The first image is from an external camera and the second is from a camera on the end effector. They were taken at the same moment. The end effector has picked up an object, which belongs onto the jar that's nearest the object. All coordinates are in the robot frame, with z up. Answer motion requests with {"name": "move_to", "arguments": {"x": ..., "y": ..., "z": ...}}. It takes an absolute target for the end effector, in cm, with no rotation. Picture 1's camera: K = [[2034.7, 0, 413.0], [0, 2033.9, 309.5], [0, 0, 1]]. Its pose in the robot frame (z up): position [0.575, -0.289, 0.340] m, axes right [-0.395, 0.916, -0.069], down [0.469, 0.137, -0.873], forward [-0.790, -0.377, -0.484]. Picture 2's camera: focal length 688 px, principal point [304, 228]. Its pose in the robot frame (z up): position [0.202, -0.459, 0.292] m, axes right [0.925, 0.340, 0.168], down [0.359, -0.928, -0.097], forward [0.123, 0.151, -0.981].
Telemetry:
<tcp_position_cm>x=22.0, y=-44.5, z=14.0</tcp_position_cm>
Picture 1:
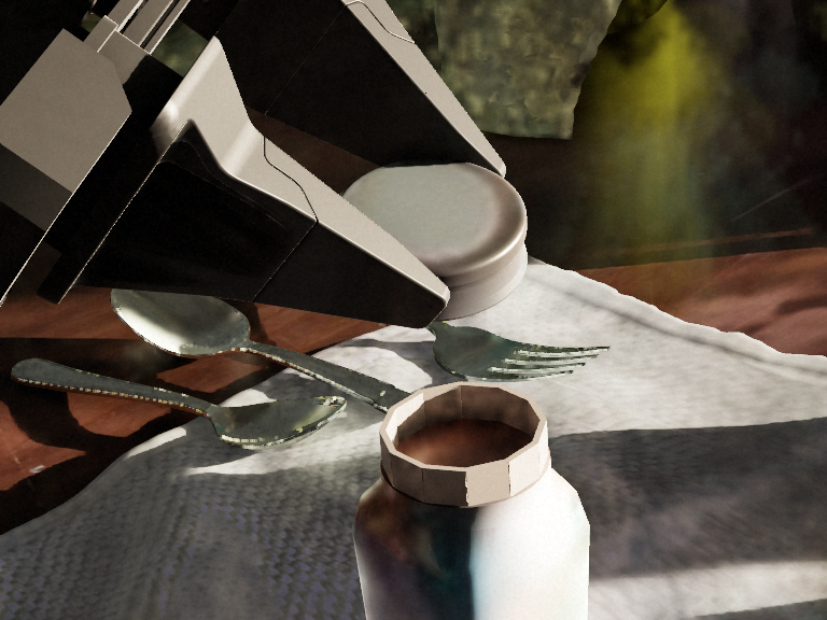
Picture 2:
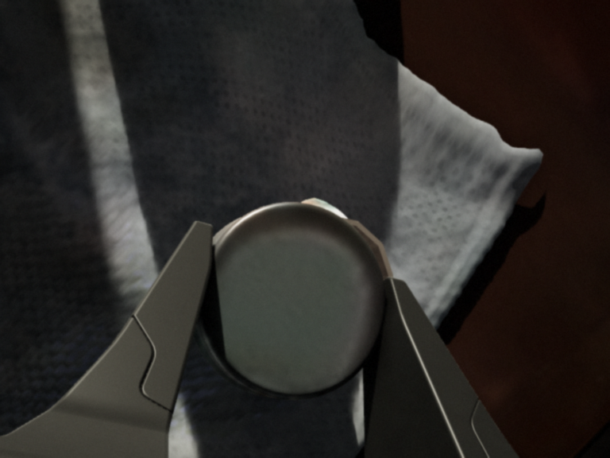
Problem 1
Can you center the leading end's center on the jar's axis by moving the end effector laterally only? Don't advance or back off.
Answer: {"name": "move_to", "arguments": {"x": 23.5, "y": -43.3, "z": 14.0}}
